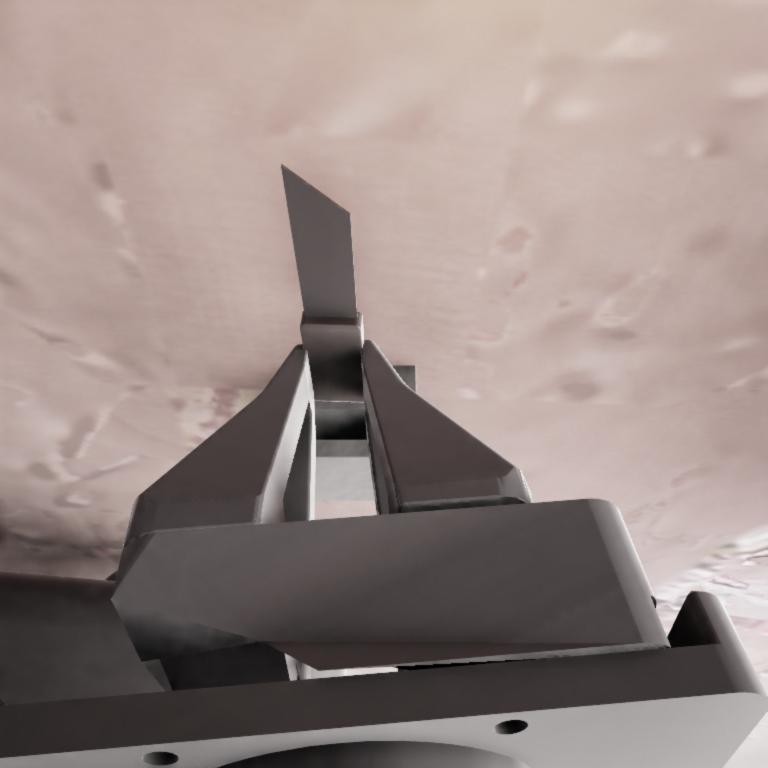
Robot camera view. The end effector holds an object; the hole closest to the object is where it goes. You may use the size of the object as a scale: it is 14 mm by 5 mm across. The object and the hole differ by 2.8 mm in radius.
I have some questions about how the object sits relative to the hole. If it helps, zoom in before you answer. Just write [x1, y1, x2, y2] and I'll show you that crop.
[250, 240, 490, 480]
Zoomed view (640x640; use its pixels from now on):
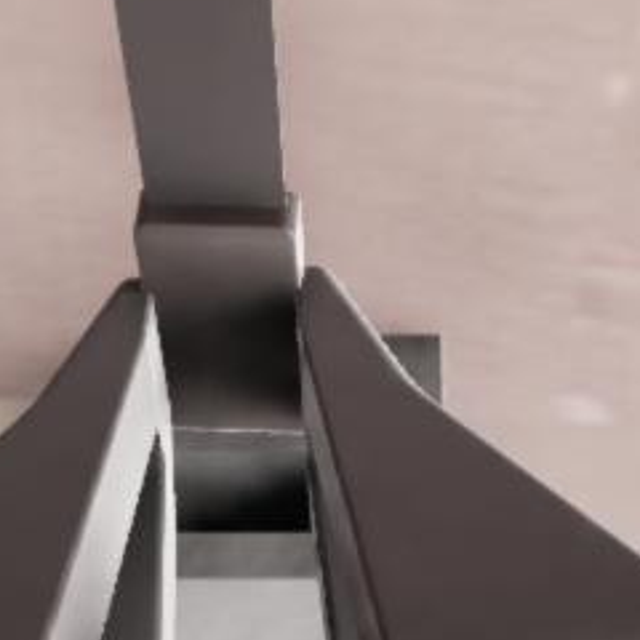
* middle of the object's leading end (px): (239,413)
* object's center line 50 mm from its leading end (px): (195,28)
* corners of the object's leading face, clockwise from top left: (171,391), (312,395), (308,437), (165,432)
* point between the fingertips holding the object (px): (229,325)
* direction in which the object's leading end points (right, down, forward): [0.02, 0.60, 0.80]
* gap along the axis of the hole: 18.5 mm
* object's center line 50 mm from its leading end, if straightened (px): (195,29)
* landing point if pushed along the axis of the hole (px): (251,516)
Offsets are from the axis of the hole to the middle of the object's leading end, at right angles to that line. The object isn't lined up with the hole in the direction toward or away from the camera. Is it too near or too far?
Too near
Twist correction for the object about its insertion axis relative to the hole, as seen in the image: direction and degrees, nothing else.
counterclockwise 2.5°
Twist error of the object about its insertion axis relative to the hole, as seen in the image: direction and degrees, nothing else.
clockwise 2.5°
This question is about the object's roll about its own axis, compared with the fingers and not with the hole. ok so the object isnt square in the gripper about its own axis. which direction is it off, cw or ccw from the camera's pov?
cw
